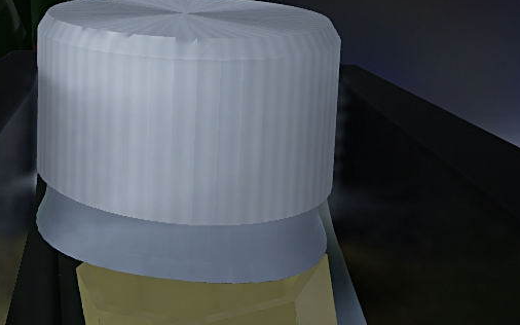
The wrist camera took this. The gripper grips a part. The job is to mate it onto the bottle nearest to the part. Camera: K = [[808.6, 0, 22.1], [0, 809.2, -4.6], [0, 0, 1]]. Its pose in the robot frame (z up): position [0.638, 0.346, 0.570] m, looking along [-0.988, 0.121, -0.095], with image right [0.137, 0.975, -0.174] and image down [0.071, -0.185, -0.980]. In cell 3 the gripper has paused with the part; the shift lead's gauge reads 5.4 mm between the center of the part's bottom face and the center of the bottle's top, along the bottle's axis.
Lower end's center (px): (177, 214)
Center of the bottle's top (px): (196, 261)
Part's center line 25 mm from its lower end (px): (184, 23)
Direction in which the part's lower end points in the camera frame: [-0.01, 0.99, 0.13]
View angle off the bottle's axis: 65°
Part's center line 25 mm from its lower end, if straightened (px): (146, 25)
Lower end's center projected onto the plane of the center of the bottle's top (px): (184, 254)
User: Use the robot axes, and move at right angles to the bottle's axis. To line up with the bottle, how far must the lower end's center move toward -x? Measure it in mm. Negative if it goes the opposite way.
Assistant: -2.8
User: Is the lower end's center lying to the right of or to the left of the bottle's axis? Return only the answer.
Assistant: Left
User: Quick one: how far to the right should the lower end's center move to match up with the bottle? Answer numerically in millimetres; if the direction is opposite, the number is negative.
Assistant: +1.3
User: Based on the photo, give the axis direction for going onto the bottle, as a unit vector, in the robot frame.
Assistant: [0.00, 0.00, -1.00]
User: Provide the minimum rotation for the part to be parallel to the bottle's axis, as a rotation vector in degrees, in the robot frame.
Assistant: [10, -4, 0]
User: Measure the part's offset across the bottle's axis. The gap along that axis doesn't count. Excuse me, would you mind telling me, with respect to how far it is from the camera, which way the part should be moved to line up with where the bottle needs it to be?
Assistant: Nearer the camera
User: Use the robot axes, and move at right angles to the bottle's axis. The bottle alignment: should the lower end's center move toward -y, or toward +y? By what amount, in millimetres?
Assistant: +y, 0.6 mm
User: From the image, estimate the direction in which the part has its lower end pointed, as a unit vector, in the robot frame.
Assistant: [-0.06, -0.17, -0.98]
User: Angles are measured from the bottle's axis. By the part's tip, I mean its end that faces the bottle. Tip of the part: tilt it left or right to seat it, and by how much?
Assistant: Right by 11°
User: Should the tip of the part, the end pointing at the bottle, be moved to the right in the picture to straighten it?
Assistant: Yes
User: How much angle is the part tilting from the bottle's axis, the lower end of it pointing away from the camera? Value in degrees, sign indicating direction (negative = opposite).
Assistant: +1
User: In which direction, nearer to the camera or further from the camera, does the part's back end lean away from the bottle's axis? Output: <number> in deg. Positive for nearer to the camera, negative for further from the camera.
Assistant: +1
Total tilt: 11°
